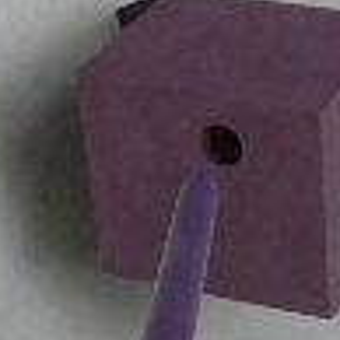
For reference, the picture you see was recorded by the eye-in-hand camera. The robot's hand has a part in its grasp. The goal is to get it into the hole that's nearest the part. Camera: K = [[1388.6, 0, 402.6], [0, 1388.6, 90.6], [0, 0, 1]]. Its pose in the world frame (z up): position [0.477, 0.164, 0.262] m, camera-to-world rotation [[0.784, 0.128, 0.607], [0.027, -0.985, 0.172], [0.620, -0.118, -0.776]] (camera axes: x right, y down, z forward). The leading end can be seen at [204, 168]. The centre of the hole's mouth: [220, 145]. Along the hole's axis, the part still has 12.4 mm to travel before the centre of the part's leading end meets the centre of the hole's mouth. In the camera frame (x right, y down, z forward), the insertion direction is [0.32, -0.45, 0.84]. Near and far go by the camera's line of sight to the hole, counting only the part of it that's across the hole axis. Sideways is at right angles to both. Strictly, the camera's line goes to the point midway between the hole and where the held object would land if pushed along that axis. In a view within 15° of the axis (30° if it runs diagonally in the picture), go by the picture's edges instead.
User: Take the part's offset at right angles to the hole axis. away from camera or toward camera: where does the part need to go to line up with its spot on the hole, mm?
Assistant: away from camera, 4.5 mm
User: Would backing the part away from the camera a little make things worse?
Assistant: No
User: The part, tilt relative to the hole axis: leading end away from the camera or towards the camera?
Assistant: Away
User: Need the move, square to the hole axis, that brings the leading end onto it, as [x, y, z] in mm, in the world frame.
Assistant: [-0.6, -2.0, -4.0]
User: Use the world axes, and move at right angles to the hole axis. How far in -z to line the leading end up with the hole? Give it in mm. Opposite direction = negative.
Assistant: 4.0
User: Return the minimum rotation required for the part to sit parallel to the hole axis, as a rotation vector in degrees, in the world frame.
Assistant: [17, -20, 0]
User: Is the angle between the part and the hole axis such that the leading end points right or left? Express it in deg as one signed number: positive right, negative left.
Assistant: -9
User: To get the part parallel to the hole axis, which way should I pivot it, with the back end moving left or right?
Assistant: Left
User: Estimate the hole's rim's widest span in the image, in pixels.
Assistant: 48
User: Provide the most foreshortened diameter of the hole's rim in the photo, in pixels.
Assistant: 37
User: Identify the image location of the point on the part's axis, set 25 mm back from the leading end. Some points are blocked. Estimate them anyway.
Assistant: [193, 221]
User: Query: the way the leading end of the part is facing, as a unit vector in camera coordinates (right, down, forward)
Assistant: [-0.07, -0.25, 0.97]
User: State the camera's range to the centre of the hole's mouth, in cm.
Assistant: 23.9 cm
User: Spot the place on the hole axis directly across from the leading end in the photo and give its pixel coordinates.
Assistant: [188, 182]
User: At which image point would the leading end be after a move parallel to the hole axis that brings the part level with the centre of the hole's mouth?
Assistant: [236, 132]
